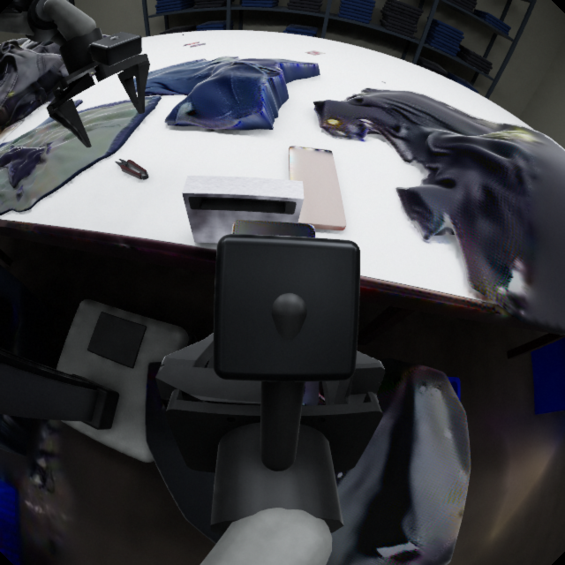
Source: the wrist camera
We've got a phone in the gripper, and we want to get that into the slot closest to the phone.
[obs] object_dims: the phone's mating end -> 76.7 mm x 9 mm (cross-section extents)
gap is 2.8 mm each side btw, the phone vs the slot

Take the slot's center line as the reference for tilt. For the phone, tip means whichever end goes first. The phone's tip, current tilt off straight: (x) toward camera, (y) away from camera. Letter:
x

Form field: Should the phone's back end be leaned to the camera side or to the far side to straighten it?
The back end should be leaned 7° to the camera side.

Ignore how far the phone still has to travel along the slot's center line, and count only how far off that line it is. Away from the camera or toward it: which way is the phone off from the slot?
away

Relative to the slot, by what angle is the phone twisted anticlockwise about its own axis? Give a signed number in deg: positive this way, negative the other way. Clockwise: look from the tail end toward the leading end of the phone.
1

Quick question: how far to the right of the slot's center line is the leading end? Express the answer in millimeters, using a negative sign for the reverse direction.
31.6

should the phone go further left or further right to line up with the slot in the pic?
further left

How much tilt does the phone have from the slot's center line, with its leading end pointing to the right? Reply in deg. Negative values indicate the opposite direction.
0

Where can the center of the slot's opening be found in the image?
x=241, y=204

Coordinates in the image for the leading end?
x=274, y=223

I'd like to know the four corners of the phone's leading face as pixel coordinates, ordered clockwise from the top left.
x=235, y=218, x=313, y=223, x=311, y=228, x=235, y=223

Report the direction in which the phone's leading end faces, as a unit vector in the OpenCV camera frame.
[0.02, -0.94, 0.34]

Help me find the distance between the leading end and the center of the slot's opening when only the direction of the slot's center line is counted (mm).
12.6

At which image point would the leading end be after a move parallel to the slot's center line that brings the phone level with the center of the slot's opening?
x=274, y=213
